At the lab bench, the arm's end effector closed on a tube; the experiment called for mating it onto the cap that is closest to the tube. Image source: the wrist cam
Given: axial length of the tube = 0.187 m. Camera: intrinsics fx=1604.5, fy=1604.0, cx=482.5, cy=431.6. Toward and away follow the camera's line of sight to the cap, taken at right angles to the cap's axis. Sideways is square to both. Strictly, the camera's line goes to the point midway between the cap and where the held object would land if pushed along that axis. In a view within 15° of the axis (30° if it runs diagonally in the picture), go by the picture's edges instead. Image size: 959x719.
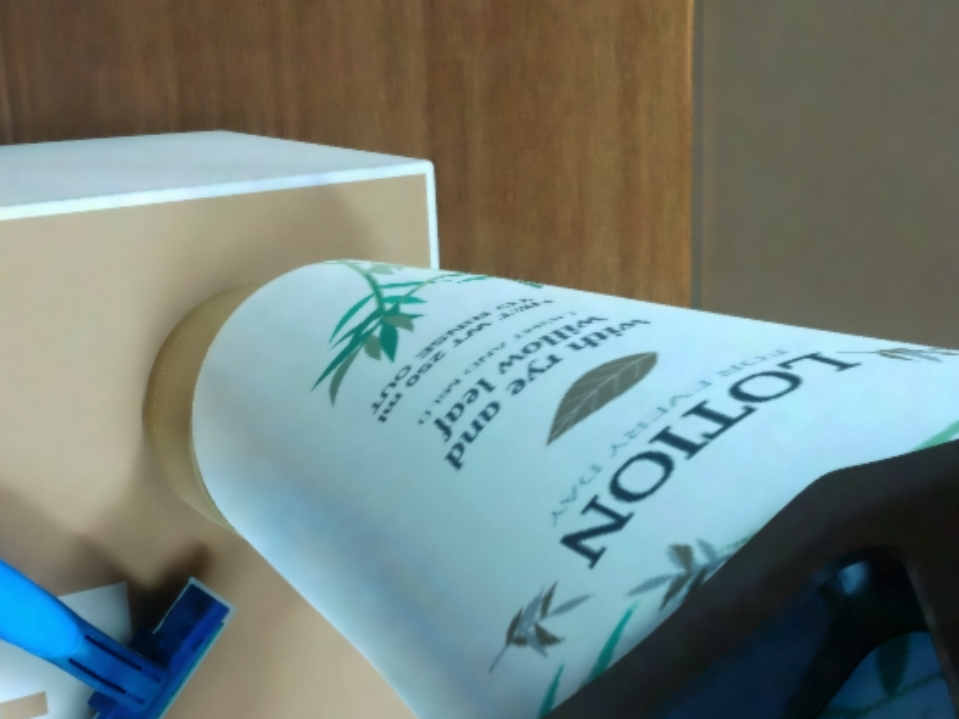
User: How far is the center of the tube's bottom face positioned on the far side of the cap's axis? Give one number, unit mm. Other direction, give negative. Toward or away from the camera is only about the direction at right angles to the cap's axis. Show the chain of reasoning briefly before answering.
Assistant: Leading end at (342, 415), cap at (314, 426)
Gap along the axis ≈ 33.3 mm
Pushed straight on, it lands at (254, 379)
Its miss has a component of 73.7 px closer to the camera
Scale that way ≈ 5.11 px/mm
Offset = 73.7 / 5.11 = 14.4 mm
Final answer: -14.4
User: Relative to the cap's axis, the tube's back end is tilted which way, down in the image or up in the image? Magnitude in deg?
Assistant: 0 degrees
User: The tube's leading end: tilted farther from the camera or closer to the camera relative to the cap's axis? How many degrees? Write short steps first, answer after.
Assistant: Leading end at (342, 415)
50 mm back along its center line: (469, 463)
If it were straight, that would be at (518, 488)
The difference has a component of 51.7 px closer to the camera
At about 6.35 px/mm, that's 51.7 / 6.35 = 8.1 mm
Its back end leans asin(8.1 / 50) = 9° that way, so its leading end points farther from the camera
Final answer: 9 degrees farther
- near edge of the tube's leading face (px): (203, 355)
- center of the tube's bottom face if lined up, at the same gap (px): (406, 466)
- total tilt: 9 degrees
